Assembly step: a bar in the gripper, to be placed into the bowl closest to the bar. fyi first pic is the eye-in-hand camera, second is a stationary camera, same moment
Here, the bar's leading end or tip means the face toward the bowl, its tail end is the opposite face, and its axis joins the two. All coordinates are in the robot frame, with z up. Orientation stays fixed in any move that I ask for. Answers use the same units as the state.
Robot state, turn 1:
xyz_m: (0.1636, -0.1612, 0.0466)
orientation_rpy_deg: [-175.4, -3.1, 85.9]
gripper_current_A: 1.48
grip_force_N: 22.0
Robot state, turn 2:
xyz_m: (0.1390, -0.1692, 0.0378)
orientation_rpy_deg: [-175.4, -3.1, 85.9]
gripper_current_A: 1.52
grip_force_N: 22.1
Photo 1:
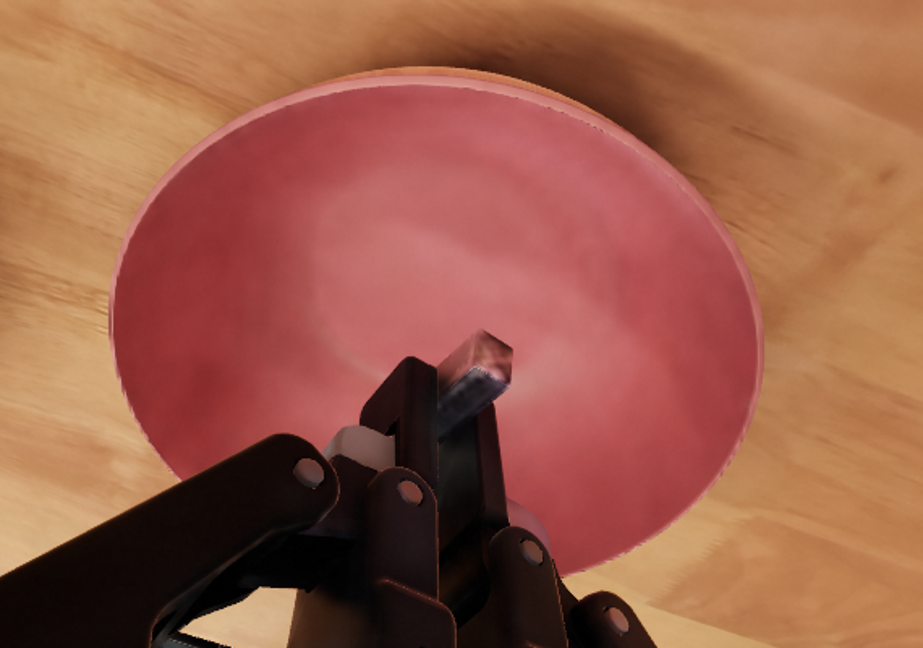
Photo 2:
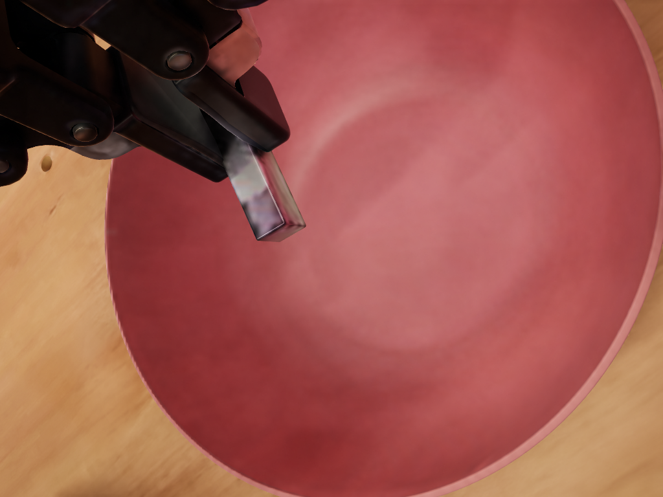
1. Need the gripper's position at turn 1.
(0.1636, -0.1612, 0.0466)
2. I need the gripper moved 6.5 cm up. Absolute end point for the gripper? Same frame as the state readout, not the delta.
(0.1390, -0.1692, 0.1028)
